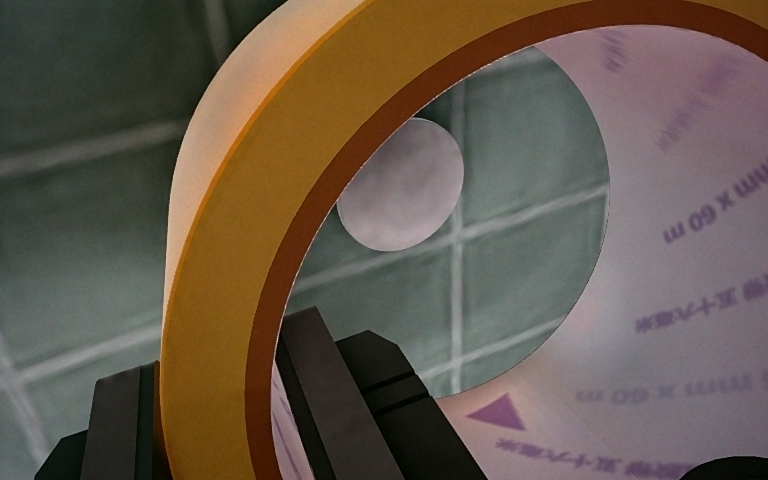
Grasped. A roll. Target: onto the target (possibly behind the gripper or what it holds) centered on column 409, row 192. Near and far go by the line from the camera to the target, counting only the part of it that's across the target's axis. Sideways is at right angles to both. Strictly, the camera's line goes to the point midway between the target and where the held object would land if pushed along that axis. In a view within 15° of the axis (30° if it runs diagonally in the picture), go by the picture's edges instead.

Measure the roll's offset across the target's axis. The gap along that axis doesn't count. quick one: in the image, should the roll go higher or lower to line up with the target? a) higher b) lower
a
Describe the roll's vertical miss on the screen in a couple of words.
Too far down
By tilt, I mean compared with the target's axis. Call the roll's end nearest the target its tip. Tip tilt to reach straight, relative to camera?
15° toward the camera.
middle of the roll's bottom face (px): [434, 226]
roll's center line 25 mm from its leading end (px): [490, 274]
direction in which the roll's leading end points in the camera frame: [-0.27, -0.31, 0.91]
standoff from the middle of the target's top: 12.7 mm
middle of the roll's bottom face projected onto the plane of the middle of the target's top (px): [402, 199]
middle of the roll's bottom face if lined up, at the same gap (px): [443, 218]
